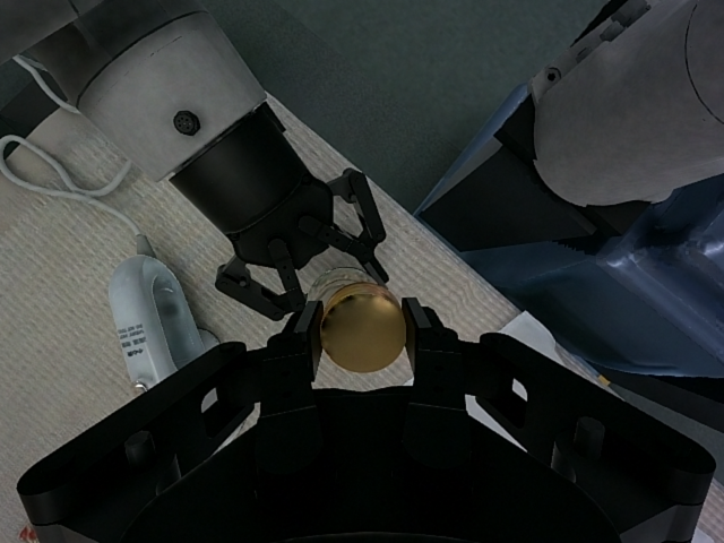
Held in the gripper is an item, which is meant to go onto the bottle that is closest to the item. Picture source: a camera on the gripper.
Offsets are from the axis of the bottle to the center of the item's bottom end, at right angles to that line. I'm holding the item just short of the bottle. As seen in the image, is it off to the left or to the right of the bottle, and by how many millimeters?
To the right, 10.8 mm
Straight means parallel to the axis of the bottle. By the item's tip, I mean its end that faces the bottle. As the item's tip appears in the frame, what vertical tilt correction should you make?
Tip tilted down
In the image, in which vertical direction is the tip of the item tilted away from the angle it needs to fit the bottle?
Up
